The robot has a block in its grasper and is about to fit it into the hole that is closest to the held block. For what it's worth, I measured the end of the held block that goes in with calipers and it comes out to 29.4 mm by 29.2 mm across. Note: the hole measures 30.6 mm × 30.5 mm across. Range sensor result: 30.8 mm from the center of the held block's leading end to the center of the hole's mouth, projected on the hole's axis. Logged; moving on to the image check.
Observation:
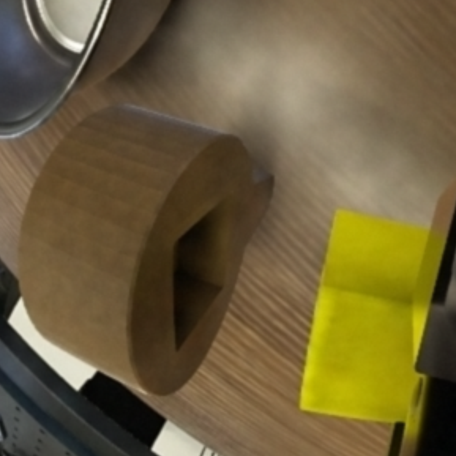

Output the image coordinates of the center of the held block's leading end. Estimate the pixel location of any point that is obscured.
(315, 305)

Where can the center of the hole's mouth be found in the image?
(203, 269)

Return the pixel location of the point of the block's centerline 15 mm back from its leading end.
(391, 320)

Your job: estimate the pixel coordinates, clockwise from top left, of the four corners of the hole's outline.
(172, 243), (233, 190), (224, 286), (176, 353)

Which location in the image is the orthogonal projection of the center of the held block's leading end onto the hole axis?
(322, 308)

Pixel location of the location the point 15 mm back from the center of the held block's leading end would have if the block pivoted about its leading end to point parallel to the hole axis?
(391, 326)

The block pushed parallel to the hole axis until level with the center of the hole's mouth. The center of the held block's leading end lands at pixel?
(174, 257)

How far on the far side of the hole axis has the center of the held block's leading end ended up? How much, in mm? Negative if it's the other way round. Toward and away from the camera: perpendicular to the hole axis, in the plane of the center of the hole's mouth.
-18

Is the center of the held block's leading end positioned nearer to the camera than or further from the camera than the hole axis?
Nearer

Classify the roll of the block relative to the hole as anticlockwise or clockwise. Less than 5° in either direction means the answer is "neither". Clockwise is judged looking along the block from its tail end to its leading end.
neither

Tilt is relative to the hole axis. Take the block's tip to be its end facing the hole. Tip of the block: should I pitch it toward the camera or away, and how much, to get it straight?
Away, 5.3°

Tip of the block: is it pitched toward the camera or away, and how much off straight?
Toward, 5.3°

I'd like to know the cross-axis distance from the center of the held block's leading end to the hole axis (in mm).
18 mm
